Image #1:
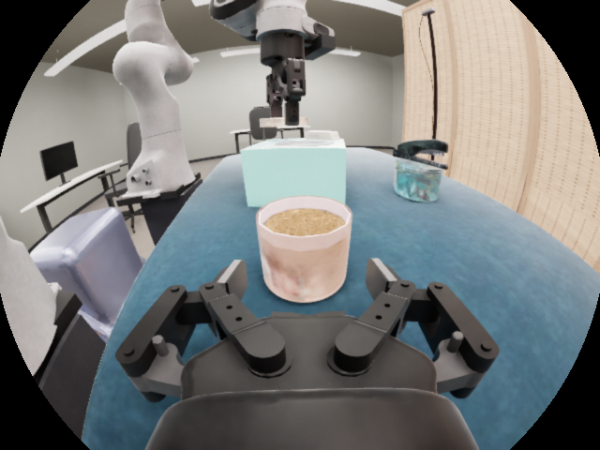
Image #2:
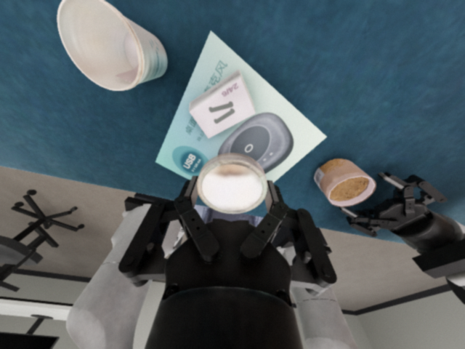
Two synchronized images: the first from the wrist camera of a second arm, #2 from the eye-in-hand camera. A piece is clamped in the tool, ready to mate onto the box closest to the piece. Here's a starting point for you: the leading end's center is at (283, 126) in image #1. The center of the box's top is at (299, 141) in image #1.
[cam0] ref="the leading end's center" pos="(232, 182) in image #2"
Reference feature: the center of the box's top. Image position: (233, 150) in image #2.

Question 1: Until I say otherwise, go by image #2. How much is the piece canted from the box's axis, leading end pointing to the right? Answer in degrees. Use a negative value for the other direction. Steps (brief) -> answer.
Leading end at (232, 182)
10 mm back along its center line: (232, 188)
If it were straight, that would be at (231, 188)
The difference has a component of 0.1 px to the right
At about 0.83 px/mm, that's 0.1 / 0.83 = 0.1 mm
Its tail end leans asin(0.1 / 10) = 1° that way, so its leading end points to the left
So: -1
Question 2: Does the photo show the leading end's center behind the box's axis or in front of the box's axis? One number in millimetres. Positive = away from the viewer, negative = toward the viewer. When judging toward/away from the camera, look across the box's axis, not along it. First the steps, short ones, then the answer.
Image #2: leading end at (232, 182), box at (233, 150)
Image #1: leading end at (283, 126), box at (299, 141)
Let g be the gap along the axis, d the offset away from image #2's camera, and s the offset to the right in image #2
s ≈ 1.1 mm
In image #2 it looks 39.8 mm out along the axis: 0.45 g + 0.89 d - 0.01 s = 39.8
In image #1 it looks 29.1 mm out along the axis: 1.0 g - 0.04 d - 0.09 s = 29.1
Solving: g = 30.4 mm, d = 29.4 mm
So: +29.4
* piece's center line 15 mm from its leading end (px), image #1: (283, 117)
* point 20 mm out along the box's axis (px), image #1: (299, 130)
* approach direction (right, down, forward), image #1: [0.03, 0.88, 0.47]
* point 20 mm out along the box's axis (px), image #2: (233, 158)
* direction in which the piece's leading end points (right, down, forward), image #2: [0.03, -0.57, 0.82]
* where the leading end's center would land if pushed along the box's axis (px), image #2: (233, 169)
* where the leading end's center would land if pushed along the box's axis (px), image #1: (284, 142)
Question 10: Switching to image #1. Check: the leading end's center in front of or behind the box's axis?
in front
